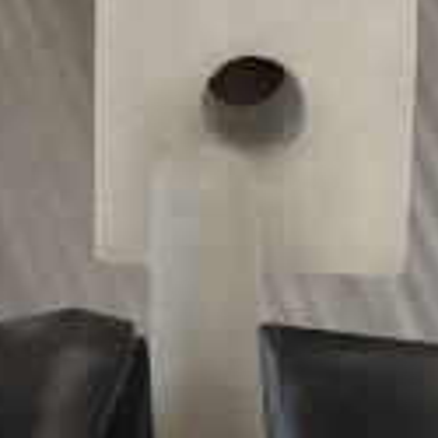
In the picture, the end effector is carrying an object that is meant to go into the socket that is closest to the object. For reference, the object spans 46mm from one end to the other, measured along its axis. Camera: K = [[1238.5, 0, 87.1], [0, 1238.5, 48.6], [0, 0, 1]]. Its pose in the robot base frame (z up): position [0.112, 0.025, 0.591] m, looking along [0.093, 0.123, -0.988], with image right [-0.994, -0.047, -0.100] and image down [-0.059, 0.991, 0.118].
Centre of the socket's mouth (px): [253, 106]
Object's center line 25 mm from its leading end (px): [211, 395]
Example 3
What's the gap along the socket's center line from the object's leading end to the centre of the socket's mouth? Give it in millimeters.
Hard to tell from nearly end-on: roughly 0 to 13 mm. A look from the side would help.
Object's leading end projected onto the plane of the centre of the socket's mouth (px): [203, 164]
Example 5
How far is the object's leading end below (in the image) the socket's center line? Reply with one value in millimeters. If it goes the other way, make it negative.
5.5
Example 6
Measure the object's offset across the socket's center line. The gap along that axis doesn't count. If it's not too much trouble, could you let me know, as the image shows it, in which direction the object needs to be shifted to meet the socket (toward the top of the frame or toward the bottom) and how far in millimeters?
Toward the top of the frame, 5.5 mm
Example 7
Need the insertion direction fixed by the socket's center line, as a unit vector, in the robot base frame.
[0.00, 0.00, -1.00]
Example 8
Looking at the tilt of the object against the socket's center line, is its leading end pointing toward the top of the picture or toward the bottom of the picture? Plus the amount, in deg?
Up, 24°
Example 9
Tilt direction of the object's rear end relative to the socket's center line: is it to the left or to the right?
Right
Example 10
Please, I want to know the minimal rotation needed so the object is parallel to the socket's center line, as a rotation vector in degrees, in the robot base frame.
[24, 3, 0]
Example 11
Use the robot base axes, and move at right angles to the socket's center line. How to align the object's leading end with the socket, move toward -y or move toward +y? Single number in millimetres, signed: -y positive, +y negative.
5.7
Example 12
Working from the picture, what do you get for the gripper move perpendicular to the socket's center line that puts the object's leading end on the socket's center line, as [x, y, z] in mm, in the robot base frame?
[-4.3, -5.7, 0.0]
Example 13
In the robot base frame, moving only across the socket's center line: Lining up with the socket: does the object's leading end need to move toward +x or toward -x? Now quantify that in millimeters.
-x, 4.3 mm
